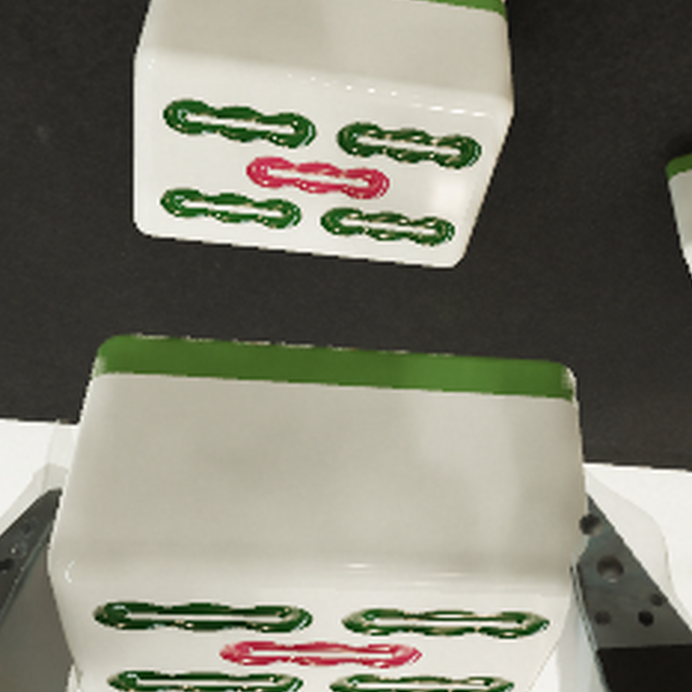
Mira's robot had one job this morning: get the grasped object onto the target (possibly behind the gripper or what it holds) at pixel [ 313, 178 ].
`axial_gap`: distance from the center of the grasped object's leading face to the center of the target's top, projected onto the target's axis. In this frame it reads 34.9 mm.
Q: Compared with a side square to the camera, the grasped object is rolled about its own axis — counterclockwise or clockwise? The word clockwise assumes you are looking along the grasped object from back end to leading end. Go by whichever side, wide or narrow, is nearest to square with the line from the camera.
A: clockwise
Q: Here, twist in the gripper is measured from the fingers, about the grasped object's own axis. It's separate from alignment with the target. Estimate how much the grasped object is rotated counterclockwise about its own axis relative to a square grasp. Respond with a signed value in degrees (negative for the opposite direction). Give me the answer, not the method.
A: -8
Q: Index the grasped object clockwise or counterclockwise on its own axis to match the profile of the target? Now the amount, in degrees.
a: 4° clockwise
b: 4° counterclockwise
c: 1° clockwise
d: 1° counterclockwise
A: a
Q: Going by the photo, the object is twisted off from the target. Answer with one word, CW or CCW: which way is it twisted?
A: CCW
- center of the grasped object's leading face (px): [333, 433]
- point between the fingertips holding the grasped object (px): [332, 525]
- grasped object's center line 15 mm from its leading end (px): [323, 578]
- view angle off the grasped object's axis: 61°
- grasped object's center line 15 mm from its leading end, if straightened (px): [323, 579]
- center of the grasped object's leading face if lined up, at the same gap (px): [290, 433]
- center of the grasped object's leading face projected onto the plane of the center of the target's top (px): [349, 178]
